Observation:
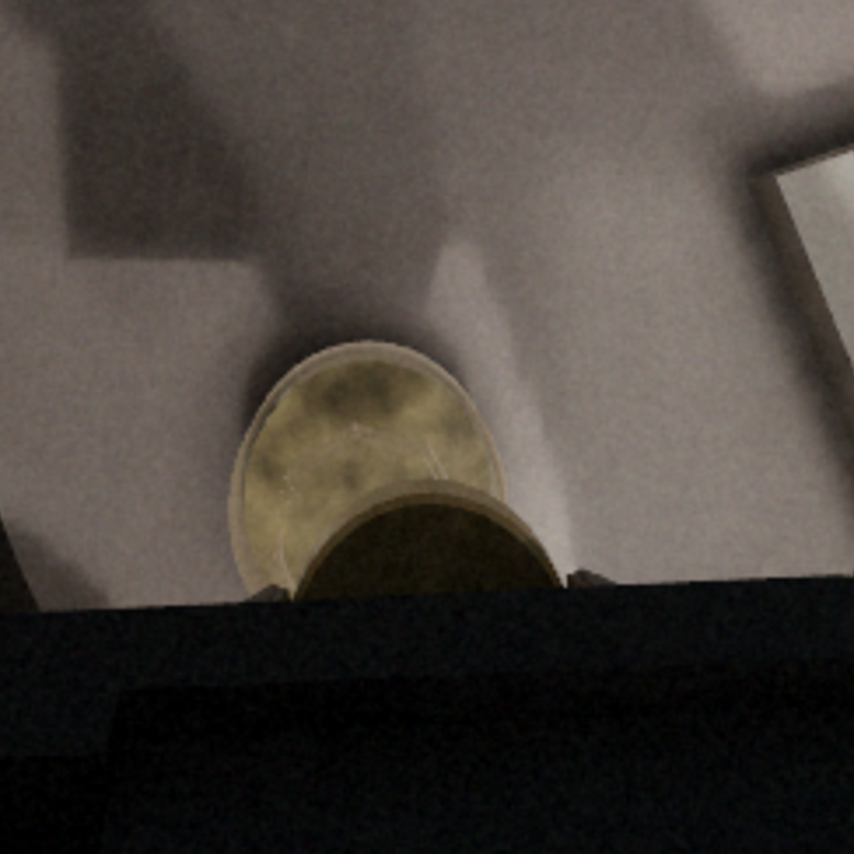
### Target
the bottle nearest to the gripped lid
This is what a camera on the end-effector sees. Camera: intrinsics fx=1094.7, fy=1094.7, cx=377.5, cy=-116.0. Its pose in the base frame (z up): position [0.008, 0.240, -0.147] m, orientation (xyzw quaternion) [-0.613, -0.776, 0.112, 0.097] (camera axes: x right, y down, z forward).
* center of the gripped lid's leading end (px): (429, 636)
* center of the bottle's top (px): (369, 544)
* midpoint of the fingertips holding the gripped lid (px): (421, 610)
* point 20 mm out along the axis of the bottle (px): (370, 587)
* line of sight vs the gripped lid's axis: 17°
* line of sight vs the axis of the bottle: 14°
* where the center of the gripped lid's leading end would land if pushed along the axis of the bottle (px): (421, 584)
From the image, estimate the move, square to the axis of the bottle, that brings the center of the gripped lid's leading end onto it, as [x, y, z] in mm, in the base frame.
[-3.3, -8.7, 0.0]
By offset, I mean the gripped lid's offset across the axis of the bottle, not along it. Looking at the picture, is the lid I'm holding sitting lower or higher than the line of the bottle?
lower
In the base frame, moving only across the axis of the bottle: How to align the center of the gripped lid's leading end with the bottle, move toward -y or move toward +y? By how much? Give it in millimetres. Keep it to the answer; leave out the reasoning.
8.7 mm -y
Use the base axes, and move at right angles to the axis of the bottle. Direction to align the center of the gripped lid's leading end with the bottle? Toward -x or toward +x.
-x
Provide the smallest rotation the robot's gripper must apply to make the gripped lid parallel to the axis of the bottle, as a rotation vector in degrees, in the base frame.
[-1, 0, 0]
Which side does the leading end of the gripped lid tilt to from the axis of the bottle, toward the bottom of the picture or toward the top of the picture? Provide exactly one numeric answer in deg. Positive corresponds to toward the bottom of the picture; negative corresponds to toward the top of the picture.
+1
